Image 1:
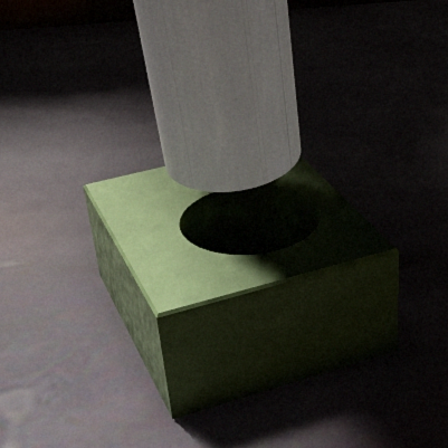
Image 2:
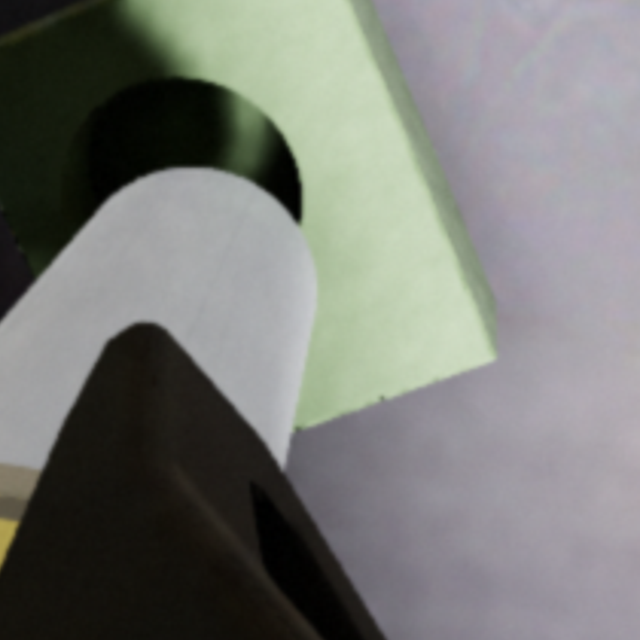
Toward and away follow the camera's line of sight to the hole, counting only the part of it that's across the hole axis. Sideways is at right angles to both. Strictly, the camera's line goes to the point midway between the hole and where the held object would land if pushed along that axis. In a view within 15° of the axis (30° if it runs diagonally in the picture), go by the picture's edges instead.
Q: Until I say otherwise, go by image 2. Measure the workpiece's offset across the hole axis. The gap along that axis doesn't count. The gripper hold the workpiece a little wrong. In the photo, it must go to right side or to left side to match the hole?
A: Left side
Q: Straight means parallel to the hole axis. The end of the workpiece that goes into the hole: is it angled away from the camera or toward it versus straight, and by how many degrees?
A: Away from the camera, 4°
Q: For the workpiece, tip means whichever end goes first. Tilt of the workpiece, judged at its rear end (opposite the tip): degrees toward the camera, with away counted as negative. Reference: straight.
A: 4°
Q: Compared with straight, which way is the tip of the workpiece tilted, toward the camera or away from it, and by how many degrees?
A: Away from the camera, 4°
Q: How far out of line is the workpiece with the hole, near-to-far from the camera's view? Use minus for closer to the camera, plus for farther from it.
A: +6 mm
